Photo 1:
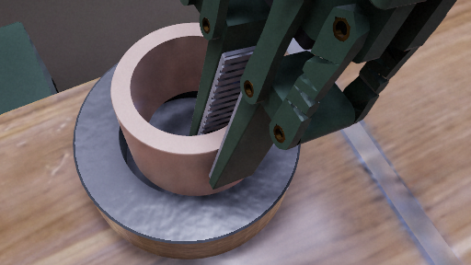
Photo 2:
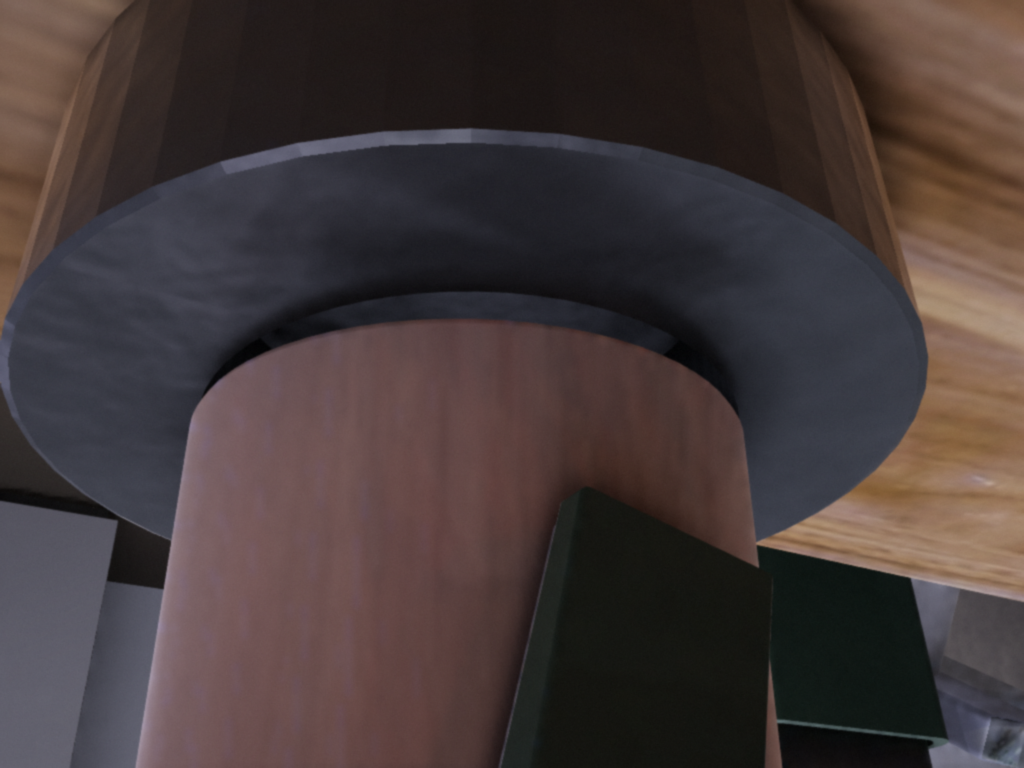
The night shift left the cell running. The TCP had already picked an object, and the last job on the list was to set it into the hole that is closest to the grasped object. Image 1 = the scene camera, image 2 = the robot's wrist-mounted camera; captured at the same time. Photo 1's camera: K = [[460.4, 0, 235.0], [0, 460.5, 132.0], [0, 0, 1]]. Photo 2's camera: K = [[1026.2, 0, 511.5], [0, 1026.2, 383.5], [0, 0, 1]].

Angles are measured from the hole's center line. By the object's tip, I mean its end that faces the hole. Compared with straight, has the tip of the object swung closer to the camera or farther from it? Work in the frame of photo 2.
closer
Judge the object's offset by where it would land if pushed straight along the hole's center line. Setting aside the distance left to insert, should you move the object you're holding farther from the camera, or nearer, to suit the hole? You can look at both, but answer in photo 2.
Farther
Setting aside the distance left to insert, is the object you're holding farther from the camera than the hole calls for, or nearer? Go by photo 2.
Nearer
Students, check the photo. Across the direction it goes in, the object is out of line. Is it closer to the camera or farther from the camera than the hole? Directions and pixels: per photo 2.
Closer
